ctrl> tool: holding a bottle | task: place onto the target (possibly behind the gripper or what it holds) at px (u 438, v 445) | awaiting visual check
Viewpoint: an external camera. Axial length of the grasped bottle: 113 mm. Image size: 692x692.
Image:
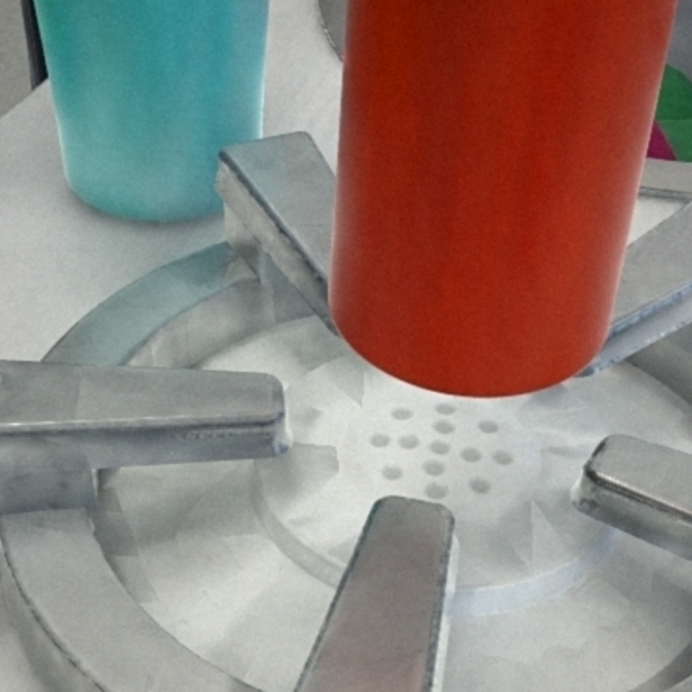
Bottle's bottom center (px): (467, 312)
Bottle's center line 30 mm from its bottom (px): (498, 91)
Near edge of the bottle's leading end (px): (458, 402)
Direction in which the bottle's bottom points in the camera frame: [-0.07, 0.68, 0.73]
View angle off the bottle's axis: 54.0°
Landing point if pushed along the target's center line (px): (445, 511)

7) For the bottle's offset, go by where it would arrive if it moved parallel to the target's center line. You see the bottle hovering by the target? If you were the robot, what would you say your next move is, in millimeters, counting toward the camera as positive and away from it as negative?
-14.3 mm

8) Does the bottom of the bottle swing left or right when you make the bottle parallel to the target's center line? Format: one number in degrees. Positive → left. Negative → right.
-1.4
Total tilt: 1.7°
